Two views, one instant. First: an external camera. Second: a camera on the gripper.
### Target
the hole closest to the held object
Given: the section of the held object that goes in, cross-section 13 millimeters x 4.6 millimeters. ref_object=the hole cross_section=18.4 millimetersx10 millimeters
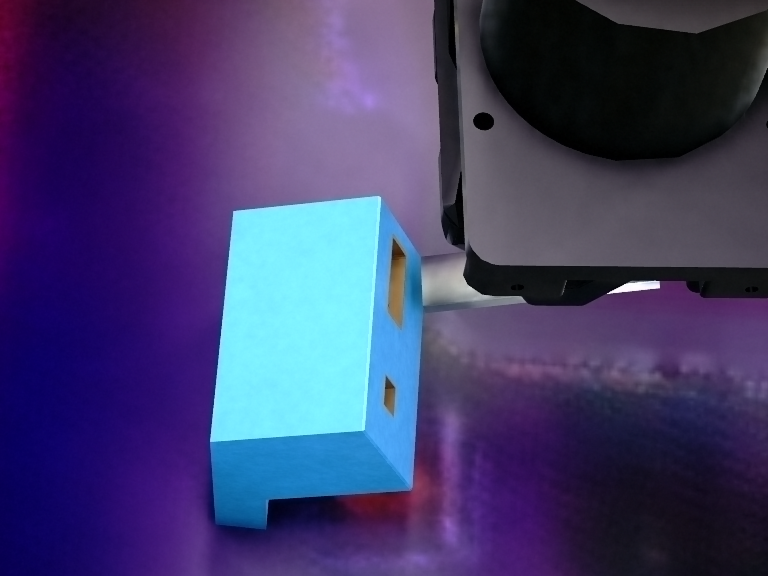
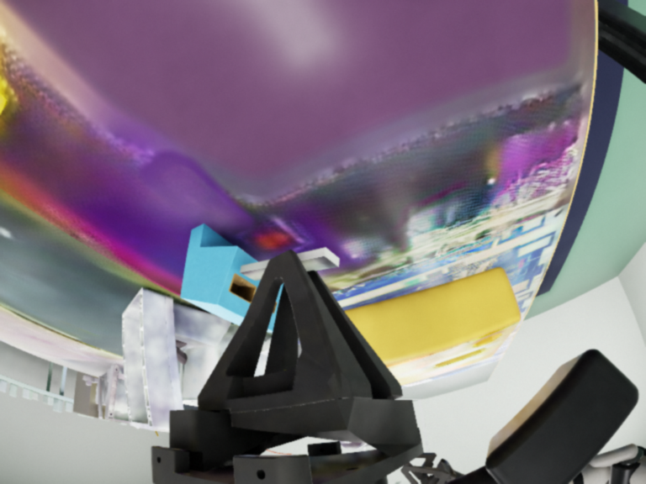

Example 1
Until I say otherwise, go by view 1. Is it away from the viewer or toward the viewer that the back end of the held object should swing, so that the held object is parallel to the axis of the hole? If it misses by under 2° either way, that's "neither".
Toward
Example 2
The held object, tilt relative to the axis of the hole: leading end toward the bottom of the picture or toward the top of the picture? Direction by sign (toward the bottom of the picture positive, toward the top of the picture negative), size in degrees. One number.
0.8
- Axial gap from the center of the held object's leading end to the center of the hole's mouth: 3.5 mm
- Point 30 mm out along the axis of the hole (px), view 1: (522, 270)
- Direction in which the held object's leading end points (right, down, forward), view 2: [-0.84, 0.19, 0.50]
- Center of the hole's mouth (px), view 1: (397, 281)
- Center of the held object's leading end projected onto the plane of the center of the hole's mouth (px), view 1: (409, 286)
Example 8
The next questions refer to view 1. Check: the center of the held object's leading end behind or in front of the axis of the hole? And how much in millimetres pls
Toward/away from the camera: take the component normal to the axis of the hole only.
Behind, 9.1 mm
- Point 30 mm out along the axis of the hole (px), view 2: (284, 292)
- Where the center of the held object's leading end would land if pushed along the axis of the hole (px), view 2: (244, 273)
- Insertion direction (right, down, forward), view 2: [-0.87, 0.03, 0.50]
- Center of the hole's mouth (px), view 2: (243, 289)
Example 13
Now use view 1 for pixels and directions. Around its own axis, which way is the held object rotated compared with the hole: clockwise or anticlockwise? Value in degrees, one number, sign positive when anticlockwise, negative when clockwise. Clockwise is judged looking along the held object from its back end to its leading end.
2.7
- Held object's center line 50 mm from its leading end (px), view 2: (323, 259)
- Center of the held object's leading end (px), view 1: (423, 284)
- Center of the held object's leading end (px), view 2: (248, 273)
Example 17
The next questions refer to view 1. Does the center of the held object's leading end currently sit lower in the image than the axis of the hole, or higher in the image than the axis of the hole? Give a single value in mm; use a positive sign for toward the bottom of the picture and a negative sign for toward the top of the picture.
1.2
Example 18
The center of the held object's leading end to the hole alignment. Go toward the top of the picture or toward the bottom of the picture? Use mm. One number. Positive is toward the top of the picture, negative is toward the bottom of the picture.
1.2
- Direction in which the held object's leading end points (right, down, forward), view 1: [-0.98, 0.11, 0.15]
